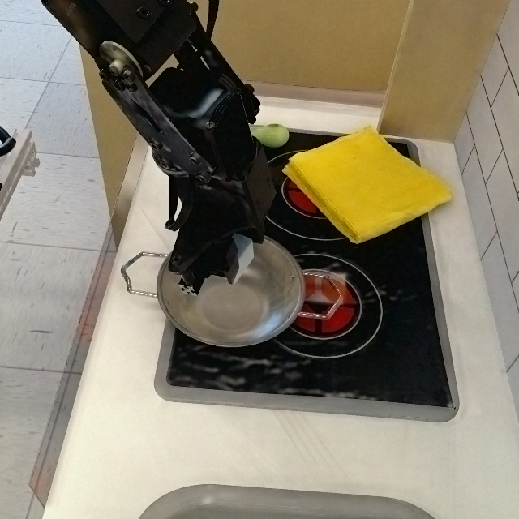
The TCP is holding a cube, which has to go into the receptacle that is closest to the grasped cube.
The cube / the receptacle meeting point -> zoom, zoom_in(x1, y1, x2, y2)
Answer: zoom_in(100, 170, 350, 420)
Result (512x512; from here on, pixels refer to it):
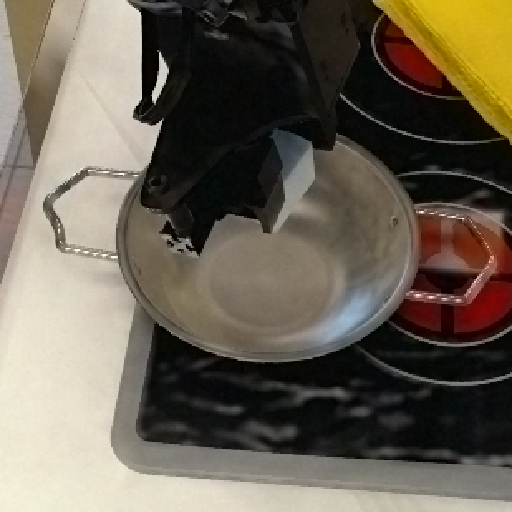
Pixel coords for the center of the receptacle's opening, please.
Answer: [269, 230]
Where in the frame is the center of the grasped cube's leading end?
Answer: [264, 188]
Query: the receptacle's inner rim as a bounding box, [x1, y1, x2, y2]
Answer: [127, 125, 410, 351]
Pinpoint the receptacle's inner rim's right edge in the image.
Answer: [410, 236]
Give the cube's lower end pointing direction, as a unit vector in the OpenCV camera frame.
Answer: [0.01, 0.49, 0.87]
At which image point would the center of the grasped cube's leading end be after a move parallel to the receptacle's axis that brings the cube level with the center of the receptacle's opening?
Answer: [263, 197]
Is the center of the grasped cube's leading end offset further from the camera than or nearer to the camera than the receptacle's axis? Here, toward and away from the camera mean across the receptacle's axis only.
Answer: Further
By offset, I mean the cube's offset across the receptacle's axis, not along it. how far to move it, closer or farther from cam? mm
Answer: closer, 13 mm
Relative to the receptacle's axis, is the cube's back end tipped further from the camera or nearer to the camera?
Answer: Nearer
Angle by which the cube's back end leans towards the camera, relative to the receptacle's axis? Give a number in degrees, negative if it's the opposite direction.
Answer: 11
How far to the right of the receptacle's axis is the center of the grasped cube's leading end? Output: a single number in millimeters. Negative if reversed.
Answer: -2
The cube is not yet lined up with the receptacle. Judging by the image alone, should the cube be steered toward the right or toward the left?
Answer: Toward the right
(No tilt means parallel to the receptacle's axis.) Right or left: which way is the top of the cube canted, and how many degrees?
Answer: Left, 4 degrees
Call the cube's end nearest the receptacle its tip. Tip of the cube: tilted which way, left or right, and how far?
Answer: 4° to the right
